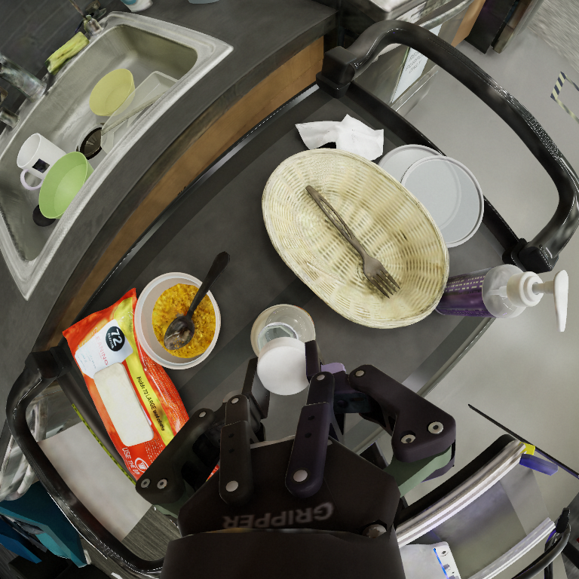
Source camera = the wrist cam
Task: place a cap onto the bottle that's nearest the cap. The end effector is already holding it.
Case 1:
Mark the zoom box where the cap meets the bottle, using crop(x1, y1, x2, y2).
crop(220, 290, 350, 420)
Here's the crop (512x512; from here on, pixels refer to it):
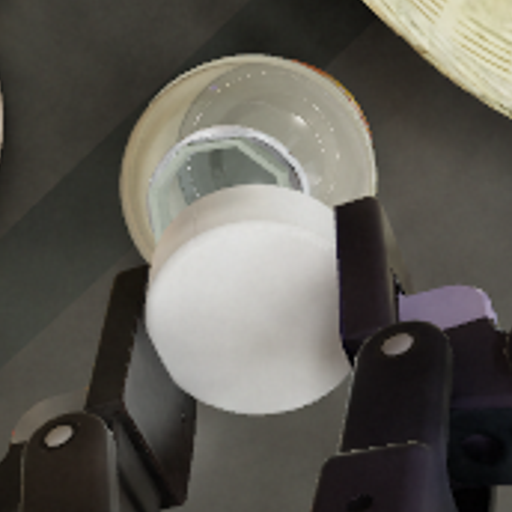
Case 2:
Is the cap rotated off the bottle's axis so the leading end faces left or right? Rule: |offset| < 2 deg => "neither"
Left
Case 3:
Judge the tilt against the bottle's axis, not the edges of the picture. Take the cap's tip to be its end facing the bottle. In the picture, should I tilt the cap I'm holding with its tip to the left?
No
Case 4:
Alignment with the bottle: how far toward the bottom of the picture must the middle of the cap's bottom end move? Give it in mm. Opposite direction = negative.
-6.1
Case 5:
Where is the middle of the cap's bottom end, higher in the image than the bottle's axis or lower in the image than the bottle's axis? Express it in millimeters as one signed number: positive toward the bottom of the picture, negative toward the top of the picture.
6.1
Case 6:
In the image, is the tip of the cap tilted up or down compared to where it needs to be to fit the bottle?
up
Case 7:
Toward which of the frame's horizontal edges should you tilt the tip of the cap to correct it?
Toward the bottom edge
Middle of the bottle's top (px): (219, 211)
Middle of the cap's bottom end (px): (257, 281)
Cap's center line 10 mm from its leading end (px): (257, 312)
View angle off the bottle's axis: 11 deg
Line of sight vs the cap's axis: 28 deg
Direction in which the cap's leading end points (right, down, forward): [-0.02, -0.25, 0.97]
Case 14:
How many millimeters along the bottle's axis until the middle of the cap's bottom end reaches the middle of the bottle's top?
Unclear when looking along the axis: roughly 27 to 51 mm. A look from the side would help.
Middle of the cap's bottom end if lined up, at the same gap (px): (185, 242)
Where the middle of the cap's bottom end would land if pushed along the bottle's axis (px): (278, 242)
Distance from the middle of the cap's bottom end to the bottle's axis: 13.0 mm
